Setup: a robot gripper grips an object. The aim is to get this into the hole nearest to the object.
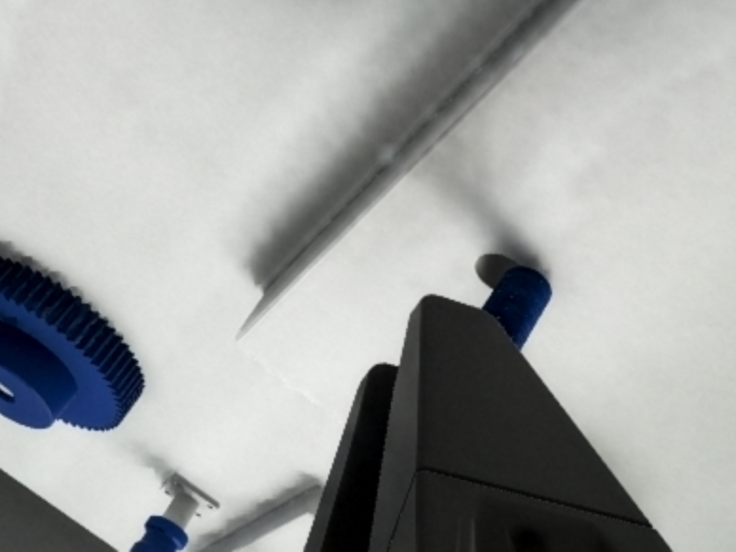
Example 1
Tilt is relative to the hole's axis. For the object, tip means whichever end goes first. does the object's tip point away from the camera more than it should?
yes

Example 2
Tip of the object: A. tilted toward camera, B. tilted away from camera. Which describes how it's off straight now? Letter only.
B

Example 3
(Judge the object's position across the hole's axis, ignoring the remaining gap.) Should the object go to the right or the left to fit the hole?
It should go to the left.

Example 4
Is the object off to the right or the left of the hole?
It's off to the right.

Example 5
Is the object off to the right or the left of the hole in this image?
The right

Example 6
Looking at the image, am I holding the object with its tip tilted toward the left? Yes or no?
No

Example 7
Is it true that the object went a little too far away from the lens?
No

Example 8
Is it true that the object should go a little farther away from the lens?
Yes
